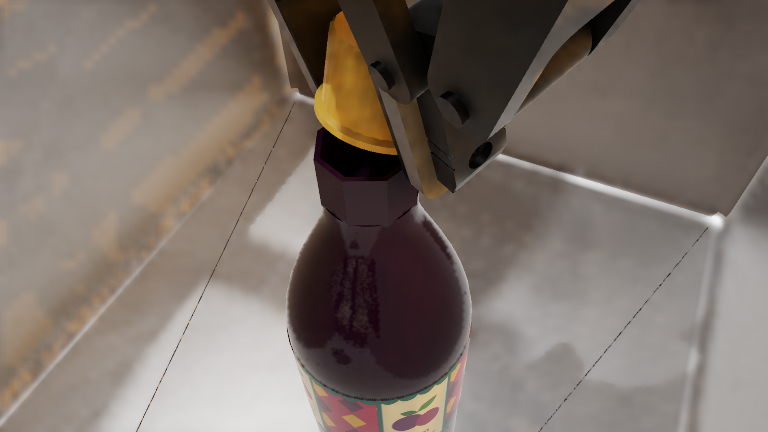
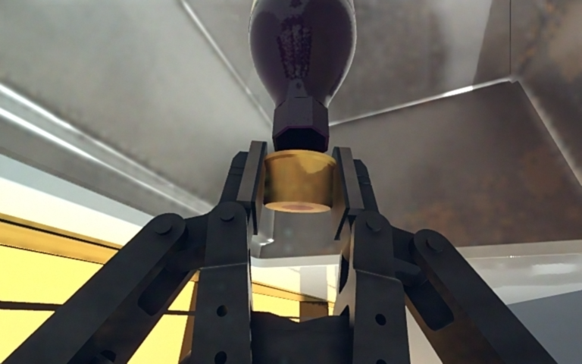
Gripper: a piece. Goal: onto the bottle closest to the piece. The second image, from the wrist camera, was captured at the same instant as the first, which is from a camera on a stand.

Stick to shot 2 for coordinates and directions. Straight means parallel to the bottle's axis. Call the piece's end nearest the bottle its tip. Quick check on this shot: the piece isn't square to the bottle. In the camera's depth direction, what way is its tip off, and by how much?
Toward the camera, 14°
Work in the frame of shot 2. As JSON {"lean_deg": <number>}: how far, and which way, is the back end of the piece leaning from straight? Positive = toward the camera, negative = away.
{"lean_deg": -14}
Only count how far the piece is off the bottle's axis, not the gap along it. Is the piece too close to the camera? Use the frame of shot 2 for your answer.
No.
